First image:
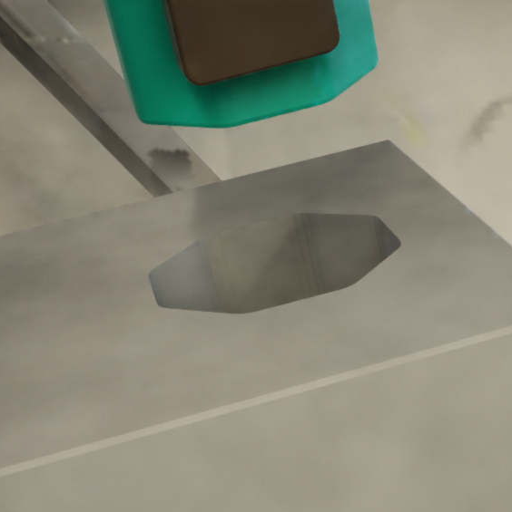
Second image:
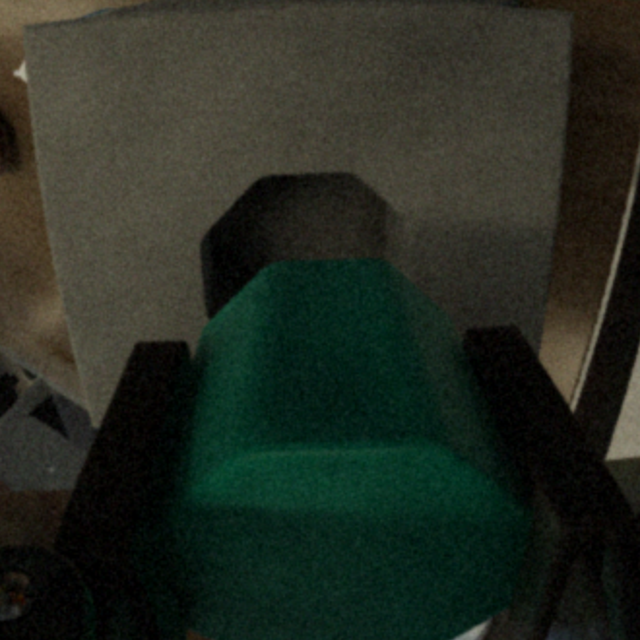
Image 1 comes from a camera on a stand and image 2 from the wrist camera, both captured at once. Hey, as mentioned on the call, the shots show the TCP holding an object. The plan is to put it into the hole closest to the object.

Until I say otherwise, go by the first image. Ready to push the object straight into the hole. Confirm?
No. Swing the object's back end 5° further from the camera, pivoting on its leading end. Shift the object 3.1 mm to the left. Then guide it straight in.
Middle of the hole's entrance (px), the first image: (273, 259)
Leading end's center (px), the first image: (253, 80)
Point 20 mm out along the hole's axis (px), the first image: (245, 140)
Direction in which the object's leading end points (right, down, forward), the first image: [0.16, 0.85, 0.50]
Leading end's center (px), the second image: (328, 371)
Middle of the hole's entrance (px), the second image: (308, 274)
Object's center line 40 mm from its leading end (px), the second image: (344, 584)
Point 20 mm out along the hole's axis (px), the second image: (319, 325)
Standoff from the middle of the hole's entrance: 28.7 mm
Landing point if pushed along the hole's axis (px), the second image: (310, 289)
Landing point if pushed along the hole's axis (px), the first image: (291, 253)
